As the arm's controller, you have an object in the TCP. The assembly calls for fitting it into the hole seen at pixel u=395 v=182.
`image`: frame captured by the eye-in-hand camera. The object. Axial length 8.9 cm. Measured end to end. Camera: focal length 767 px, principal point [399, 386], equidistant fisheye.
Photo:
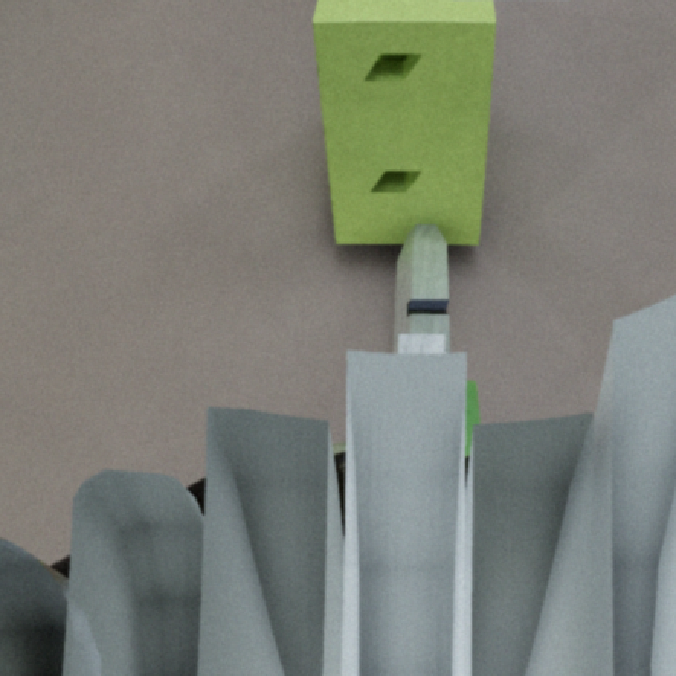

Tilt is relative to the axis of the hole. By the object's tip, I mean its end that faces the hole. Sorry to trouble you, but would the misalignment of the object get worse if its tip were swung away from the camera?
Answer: Yes

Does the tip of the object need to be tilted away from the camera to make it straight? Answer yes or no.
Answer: no

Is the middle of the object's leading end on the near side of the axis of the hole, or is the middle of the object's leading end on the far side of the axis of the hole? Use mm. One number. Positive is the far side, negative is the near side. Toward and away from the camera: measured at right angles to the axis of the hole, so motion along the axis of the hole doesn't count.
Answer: 18.6

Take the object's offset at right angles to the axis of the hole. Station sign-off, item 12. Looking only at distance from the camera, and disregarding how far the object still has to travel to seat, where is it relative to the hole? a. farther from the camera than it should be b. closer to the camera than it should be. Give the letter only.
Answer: a

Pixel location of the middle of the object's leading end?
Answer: [421, 229]

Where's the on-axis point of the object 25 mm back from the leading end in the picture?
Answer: [421, 279]

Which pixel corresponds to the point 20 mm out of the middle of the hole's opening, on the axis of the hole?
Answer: [393, 227]

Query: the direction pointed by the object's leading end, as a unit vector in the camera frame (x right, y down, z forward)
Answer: [0.03, -0.75, 0.66]

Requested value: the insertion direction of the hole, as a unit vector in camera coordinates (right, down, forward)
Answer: [0.03, -0.82, 0.57]

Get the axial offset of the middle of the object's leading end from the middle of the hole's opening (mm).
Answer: 0.9

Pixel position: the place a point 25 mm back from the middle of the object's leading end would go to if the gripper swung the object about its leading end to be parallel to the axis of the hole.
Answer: [421, 287]

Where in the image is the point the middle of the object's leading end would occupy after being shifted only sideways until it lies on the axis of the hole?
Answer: [395, 183]

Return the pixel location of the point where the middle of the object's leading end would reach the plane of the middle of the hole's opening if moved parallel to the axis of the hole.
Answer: [421, 227]
